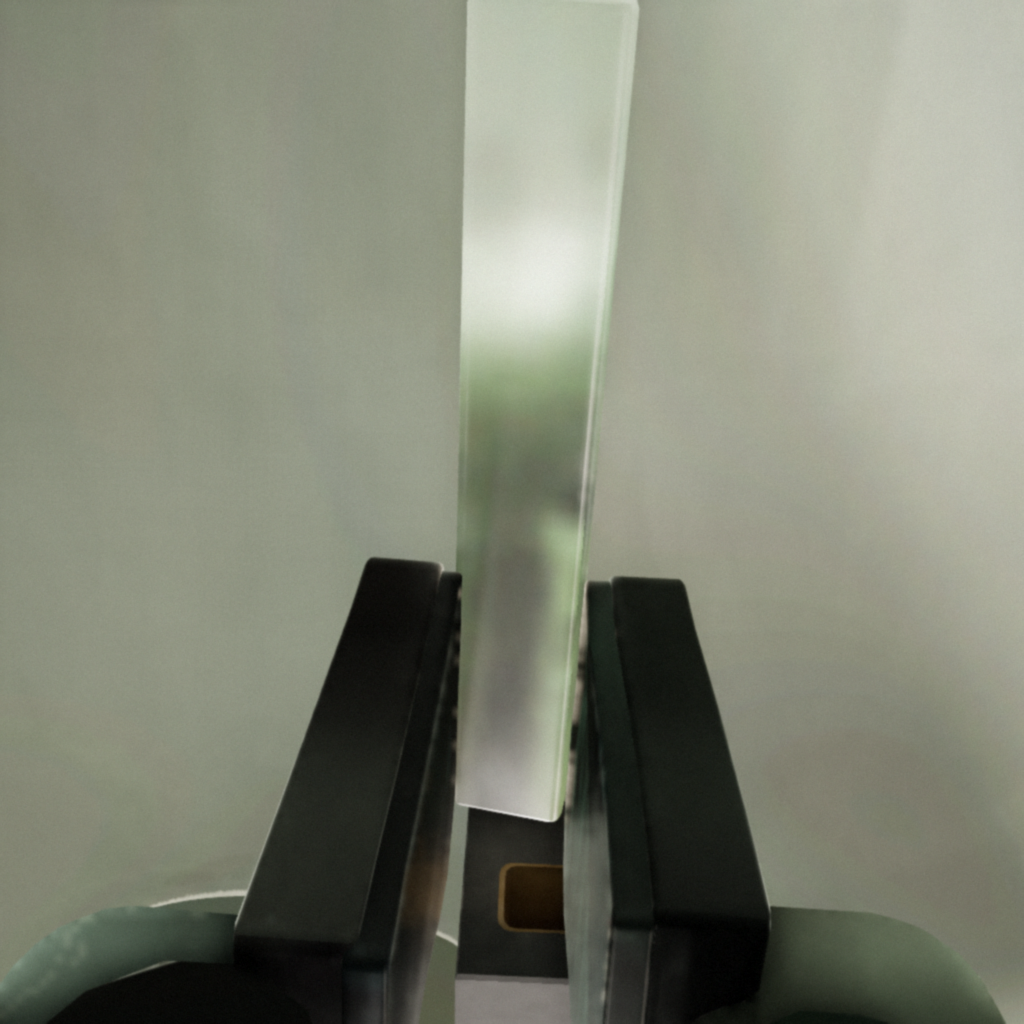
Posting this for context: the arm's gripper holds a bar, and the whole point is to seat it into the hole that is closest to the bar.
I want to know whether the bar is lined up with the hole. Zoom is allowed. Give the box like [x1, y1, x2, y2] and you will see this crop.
[350, 414, 960, 1024]
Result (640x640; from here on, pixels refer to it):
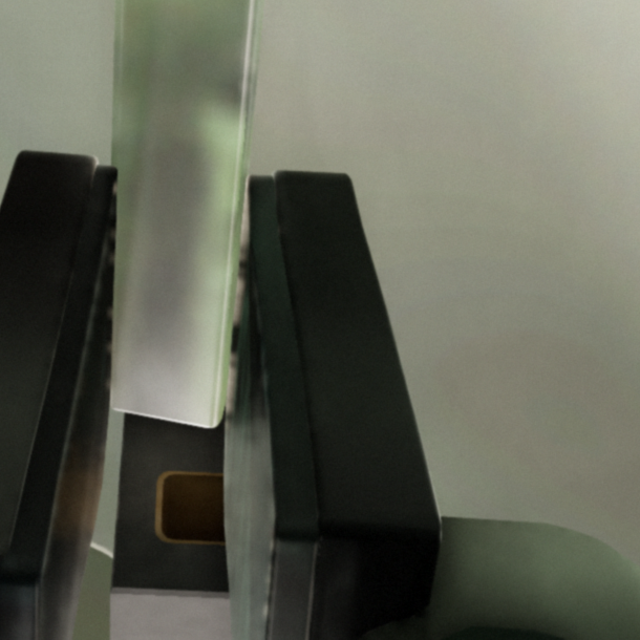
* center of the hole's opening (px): (225, 508)
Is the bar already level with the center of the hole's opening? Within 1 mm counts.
no
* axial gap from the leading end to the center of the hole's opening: 12.9 mm
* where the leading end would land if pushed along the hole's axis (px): (162, 503)
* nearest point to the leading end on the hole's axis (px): (234, 405)
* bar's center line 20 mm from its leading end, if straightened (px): (177, 202)
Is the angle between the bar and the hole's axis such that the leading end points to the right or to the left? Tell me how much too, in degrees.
0°
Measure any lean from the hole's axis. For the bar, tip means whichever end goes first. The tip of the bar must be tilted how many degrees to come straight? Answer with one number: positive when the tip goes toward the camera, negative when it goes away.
-4°
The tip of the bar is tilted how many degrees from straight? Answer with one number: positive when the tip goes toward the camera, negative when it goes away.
+4°
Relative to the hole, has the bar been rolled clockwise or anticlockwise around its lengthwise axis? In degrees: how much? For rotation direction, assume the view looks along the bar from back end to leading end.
11° clockwise
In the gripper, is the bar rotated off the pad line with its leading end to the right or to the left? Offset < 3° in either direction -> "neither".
neither
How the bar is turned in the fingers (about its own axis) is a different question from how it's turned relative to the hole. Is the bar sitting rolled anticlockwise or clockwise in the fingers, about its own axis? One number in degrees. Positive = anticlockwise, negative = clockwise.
-11
